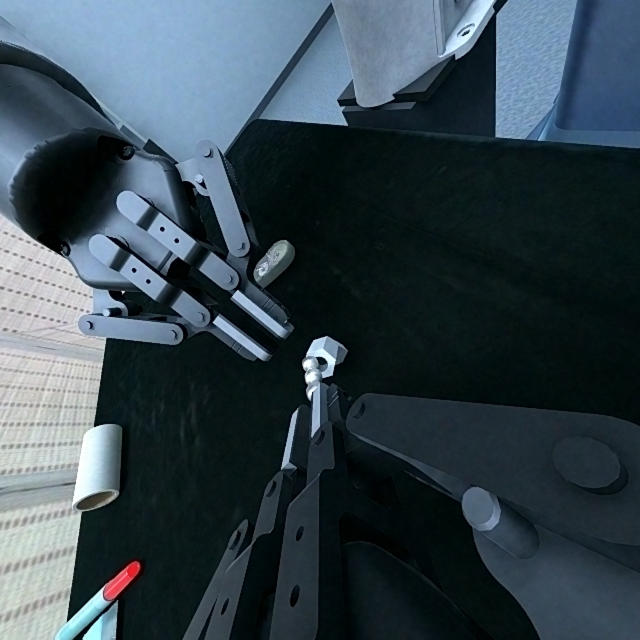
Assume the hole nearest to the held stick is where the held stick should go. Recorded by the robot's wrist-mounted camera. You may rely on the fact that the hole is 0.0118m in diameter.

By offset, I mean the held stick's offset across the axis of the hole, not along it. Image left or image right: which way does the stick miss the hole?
Image left
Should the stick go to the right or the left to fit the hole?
It should go to the right.
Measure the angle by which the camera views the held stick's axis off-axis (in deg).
32
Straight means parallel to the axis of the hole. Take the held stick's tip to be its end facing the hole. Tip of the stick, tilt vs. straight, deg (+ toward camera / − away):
3°
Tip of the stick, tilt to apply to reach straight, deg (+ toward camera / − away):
-3°
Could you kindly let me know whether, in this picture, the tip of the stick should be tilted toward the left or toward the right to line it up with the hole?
The tip should be tilted toward the right.
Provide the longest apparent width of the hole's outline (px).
17
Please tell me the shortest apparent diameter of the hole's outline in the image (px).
16
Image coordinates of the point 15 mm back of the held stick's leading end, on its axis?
(312, 374)
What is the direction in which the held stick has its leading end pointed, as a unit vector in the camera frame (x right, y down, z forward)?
[-0.17, -0.35, 0.92]
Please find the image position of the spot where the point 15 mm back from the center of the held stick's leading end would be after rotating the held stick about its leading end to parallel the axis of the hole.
(306, 371)
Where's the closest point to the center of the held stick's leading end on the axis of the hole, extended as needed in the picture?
(319, 365)
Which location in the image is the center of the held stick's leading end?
(309, 362)
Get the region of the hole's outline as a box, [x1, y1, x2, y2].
[311, 356, 328, 372]
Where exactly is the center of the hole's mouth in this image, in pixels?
(319, 364)
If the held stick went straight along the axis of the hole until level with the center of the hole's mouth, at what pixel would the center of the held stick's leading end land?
(310, 361)
